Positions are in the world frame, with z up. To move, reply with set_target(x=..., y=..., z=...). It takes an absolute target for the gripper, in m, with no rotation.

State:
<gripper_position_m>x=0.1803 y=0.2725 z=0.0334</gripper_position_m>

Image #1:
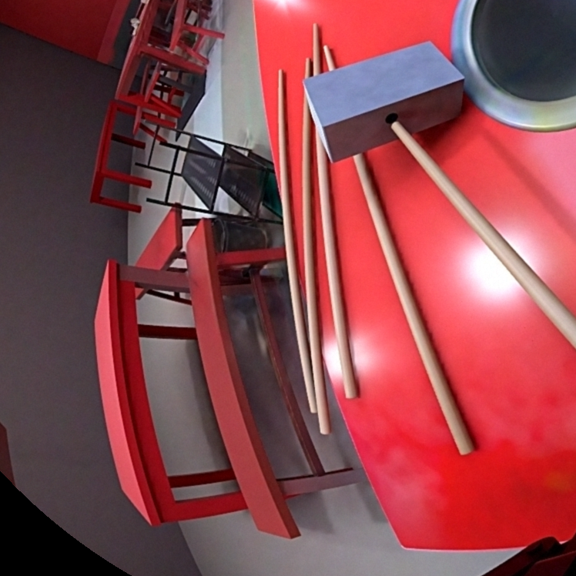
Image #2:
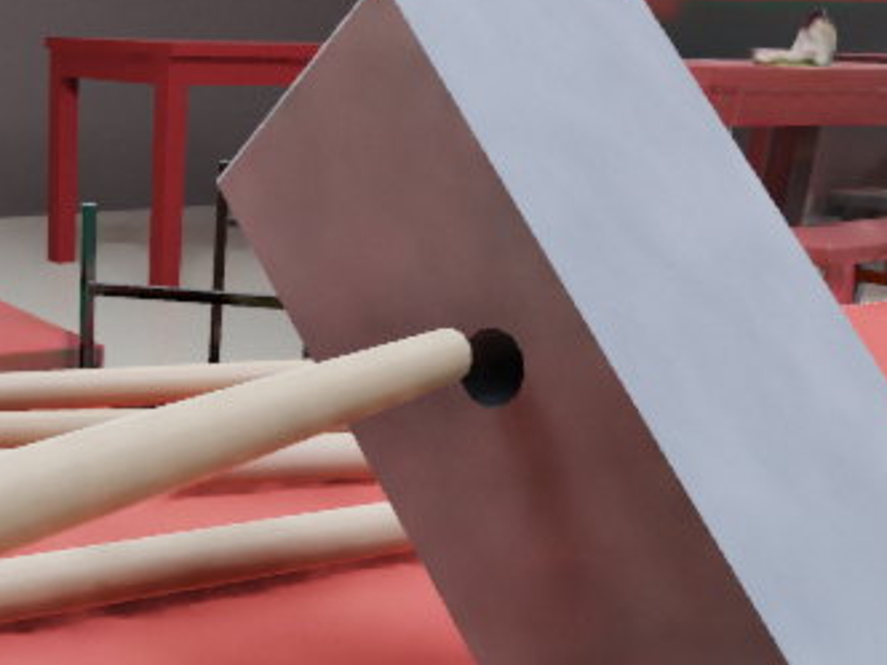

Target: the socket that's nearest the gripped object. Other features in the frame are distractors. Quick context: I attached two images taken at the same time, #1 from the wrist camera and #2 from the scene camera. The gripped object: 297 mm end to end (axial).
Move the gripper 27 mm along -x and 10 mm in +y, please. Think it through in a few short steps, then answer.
Now at x=0.1803 y=0.2725 z=0.0334
Move by x=-0.0270 y=0.0100 z=0.0000
x: 0.1803 - 0.0270 = 0.1533
y: 0.2725 + 0.0100 = 0.2825
z: 0.0334 + 0.0000 = 0.0334
=> set_target(x=0.1533, y=0.2825, z=0.0334)
